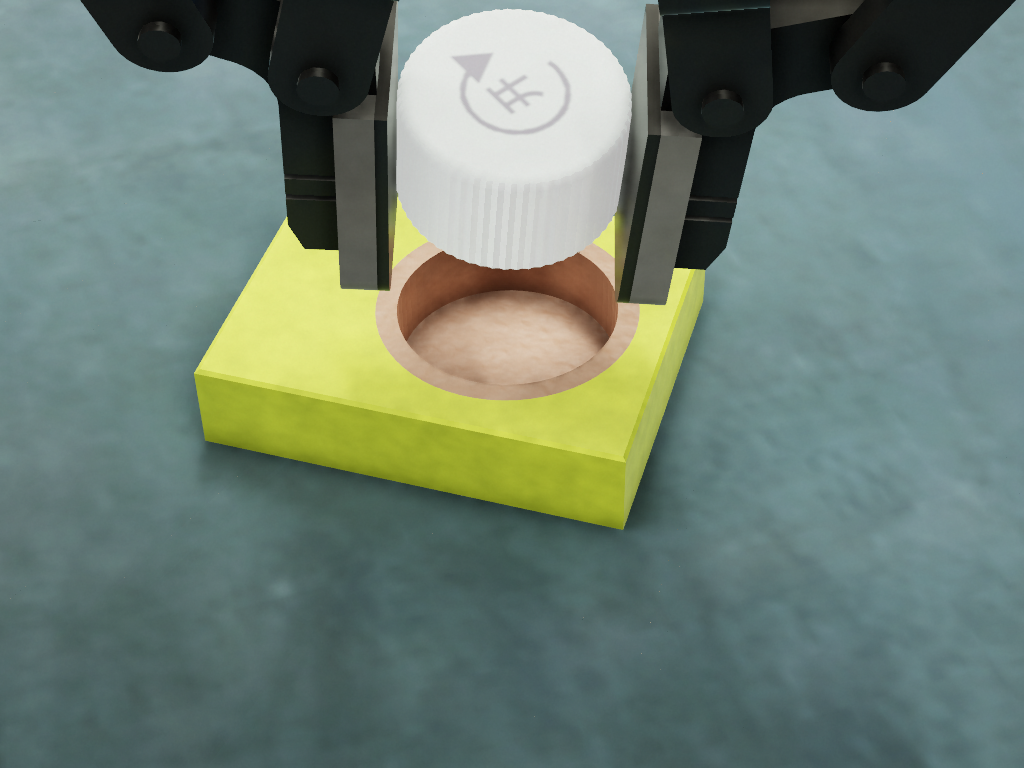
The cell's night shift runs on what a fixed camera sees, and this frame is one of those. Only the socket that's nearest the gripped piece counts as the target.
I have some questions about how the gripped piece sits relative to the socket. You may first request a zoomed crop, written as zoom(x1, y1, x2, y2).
zoom(170, 0, 710, 540)
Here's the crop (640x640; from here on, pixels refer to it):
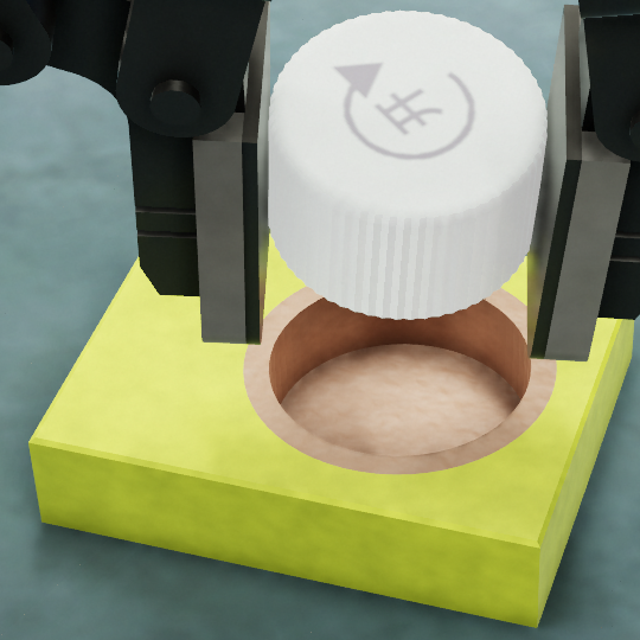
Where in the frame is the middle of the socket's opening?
[399, 364]
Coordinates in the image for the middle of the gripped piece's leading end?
[401, 212]
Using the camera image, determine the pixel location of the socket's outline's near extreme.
[401, 455]
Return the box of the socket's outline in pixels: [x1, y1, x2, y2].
[268, 280, 530, 455]
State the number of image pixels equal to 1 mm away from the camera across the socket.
5.4
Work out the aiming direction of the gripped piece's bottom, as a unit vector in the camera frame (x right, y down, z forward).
[-0.05, 0.54, 0.84]
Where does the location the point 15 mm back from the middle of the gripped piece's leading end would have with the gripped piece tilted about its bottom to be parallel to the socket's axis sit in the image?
[399, 108]
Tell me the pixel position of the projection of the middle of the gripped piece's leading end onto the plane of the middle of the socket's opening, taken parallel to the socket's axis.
[404, 364]
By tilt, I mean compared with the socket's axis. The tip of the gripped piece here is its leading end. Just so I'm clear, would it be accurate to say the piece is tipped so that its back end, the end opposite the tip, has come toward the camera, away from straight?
Yes
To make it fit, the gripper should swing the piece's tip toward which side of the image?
Right
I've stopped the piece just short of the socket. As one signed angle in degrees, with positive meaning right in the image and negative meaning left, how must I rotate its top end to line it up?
-3°
